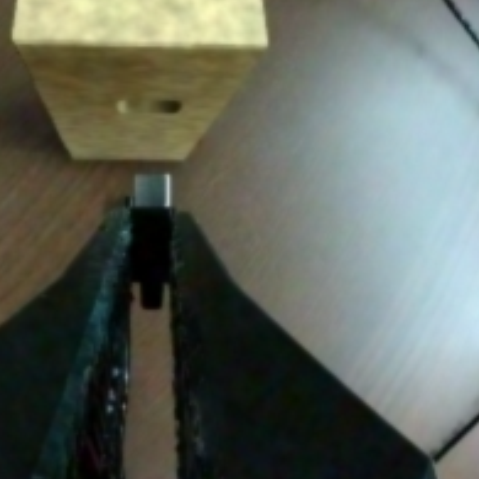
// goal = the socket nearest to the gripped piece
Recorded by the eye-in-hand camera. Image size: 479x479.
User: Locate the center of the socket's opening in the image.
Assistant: [149, 107]
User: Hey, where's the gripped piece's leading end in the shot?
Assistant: [152, 174]
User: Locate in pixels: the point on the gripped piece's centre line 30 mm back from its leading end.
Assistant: [151, 301]
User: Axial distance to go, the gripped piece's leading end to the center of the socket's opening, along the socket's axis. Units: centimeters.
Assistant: 1.76 cm
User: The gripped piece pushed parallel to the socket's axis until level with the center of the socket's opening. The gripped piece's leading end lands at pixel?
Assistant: [152, 102]
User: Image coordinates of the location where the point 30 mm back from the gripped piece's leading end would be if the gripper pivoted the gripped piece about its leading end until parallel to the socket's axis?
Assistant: [152, 303]
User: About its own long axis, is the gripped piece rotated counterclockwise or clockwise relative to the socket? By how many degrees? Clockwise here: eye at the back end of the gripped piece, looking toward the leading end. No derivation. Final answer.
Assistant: counterclockwise, 15 degrees
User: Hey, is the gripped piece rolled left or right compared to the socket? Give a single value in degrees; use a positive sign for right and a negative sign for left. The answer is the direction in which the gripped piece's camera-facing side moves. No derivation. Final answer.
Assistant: -15
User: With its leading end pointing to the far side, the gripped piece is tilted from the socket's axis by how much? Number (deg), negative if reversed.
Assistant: -6
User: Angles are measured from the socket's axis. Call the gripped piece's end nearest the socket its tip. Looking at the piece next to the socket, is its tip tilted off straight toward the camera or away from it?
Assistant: Its tip is tilted off toward the camera.
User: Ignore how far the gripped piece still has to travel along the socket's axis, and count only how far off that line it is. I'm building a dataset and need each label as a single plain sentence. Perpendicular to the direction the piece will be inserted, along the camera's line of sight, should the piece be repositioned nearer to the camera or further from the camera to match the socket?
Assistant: It should be repositioned further from the camera.
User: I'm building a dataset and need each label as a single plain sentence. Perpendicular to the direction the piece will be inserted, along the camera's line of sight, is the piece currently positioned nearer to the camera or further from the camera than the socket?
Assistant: It is positioned nearer to the camera.
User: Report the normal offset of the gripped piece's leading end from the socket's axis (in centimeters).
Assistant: 0.35 cm
